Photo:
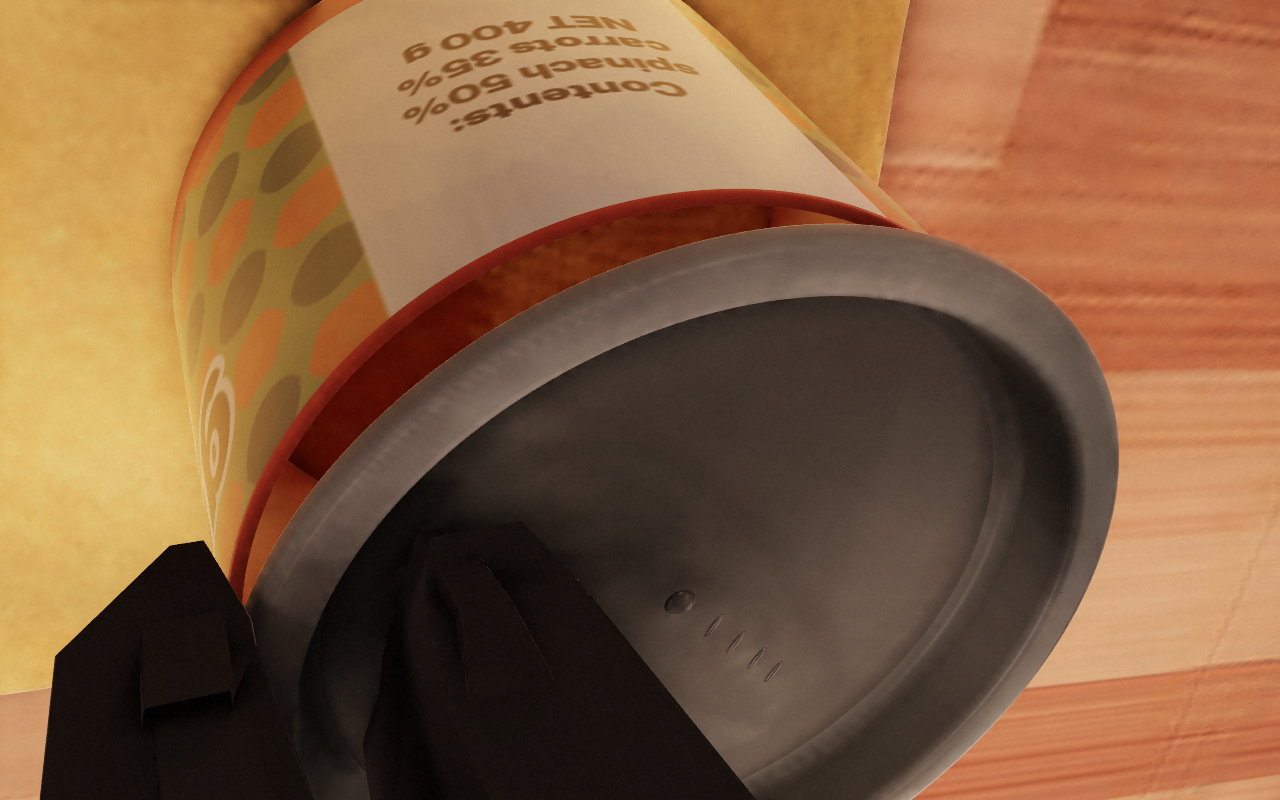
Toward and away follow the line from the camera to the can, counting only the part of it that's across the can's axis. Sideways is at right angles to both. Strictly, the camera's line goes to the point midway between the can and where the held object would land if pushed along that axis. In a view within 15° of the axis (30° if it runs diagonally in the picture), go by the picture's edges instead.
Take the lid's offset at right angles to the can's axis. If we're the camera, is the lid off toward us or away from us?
toward us

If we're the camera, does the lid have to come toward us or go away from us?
away from us

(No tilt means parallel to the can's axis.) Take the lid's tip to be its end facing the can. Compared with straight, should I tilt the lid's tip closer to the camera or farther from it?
Farther from the camera.

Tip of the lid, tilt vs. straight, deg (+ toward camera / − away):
4.9°

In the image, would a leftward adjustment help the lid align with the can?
Yes

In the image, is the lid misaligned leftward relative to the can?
No
